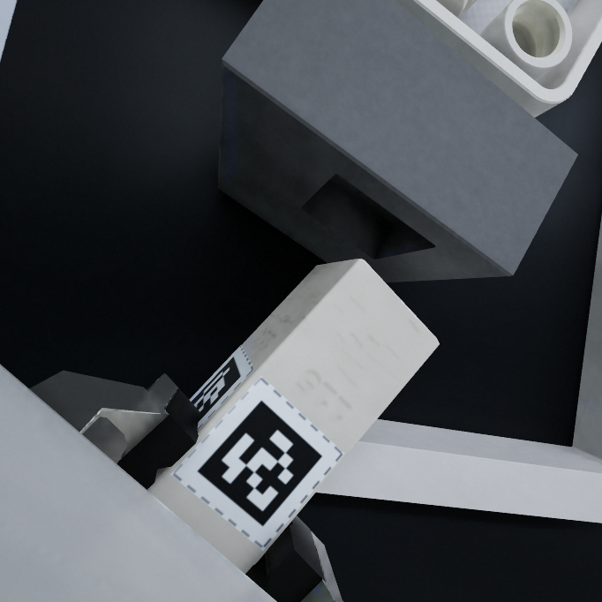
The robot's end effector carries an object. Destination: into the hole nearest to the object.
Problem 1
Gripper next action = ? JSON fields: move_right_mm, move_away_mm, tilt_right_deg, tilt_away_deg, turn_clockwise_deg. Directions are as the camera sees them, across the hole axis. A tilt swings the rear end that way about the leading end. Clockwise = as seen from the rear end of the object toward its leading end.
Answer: {"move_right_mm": -13.6, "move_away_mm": -3.1, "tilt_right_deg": 11, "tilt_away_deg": 4, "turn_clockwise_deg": -2}
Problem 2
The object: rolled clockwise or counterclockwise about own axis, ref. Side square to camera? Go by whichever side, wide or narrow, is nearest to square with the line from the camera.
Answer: Clockwise
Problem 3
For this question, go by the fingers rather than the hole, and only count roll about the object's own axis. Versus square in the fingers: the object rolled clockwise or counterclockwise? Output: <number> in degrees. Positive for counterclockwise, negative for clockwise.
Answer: -3
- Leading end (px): (371, 297)
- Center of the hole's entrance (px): (358, 224)
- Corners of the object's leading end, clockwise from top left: (317, 263), (362, 256), (442, 342), (377, 326)
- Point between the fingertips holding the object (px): (216, 485)
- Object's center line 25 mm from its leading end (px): (312, 363)
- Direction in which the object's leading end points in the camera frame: [0.69, -0.72, 0.12]
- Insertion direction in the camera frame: [0.53, -0.84, 0.10]
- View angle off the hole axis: 66°
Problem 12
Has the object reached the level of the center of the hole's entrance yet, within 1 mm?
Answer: No
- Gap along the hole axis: 16.5 mm
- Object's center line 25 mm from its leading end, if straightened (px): (326, 373)
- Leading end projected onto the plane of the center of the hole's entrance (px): (399, 250)
